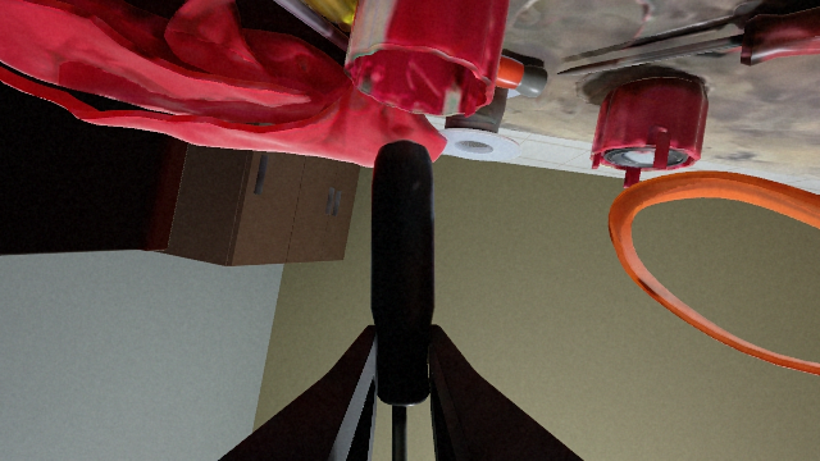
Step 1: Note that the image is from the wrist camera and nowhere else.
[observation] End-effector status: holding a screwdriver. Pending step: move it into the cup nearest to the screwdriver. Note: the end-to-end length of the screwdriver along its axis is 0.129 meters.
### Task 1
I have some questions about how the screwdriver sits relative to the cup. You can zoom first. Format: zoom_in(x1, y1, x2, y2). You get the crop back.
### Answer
zoom_in(170, 0, 600, 430)
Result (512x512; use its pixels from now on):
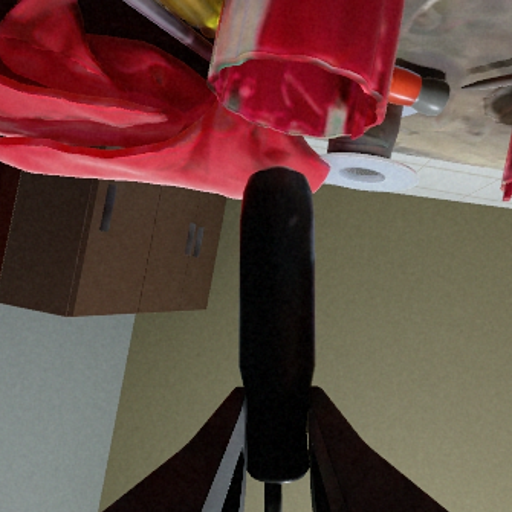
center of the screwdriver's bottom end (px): [277, 171]
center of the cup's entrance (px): [296, 104]
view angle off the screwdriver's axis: 69 degrees
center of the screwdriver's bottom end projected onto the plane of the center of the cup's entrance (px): [290, 102]

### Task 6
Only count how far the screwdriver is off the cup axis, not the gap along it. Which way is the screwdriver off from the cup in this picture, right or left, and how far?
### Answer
Left, 1.9 mm

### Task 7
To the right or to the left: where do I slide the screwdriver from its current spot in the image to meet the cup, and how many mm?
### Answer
To the right, 1.9 mm

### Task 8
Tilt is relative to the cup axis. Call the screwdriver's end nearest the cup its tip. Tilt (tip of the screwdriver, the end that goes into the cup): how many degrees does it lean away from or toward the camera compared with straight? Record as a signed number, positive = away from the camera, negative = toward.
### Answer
6°

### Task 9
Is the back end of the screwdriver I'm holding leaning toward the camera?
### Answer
Yes.
